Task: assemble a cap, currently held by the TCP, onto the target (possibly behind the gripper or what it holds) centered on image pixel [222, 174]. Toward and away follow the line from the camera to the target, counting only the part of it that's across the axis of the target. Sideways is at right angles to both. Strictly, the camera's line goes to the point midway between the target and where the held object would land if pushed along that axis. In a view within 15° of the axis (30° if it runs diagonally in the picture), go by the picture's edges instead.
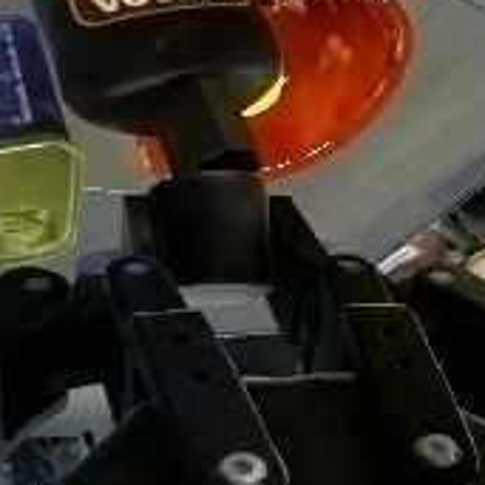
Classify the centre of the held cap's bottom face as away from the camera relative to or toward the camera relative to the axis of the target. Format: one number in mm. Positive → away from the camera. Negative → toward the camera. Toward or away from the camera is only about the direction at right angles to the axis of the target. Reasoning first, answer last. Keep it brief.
Leading end at (207, 191), target at (222, 174)
Gap along the axis ≈ 6.1 mm
Pushed straight on, it lands at (199, 171)
Its miss has a component of 11.6 px toward the camera
Scale that way ≈ 1.86 px/mm
Offset = 11.6 / 1.86 = 6.2 mm
Answer: -6.2

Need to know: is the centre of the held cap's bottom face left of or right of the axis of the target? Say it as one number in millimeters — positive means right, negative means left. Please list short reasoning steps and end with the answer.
Leading end at (207, 191), target at (222, 174)
Gap along the axis ≈ 6.1 mm
Pushed straight on, it lands at (199, 171)
Its miss has a component of 19.8 px left
Scale that way ≈ 3.86 px/mm
Offset = 19.8 / 3.86 = 5.1 mm
Answer: -5.1

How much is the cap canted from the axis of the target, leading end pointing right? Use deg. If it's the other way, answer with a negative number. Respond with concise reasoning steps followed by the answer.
Leading end at (207, 191)
20 mm back along its center line: (210, 269)
If it were straight, that would be at (234, 261)
The difference has a component of 25.9 px left
At about 4.19 px/mm, that's 25.9 / 4.19 = 6.2 mm
Its back end leans asin(6.2 / 20) = 18° that way, so its leading end points right
Answer: 18

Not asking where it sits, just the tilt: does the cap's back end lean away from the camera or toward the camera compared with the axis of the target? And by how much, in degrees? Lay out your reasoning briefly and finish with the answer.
If it were straight, the cap would be seen about 63° from end-on
It's seen about 70° from end-on
Its back end leans 70 - 63 = 7° away from the camera, so its leading end points toward the camera
Answer: 7° away
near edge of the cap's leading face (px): (195, 170)
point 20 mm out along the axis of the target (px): (249, 240)
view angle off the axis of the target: 62°
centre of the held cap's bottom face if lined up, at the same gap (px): (230, 194)
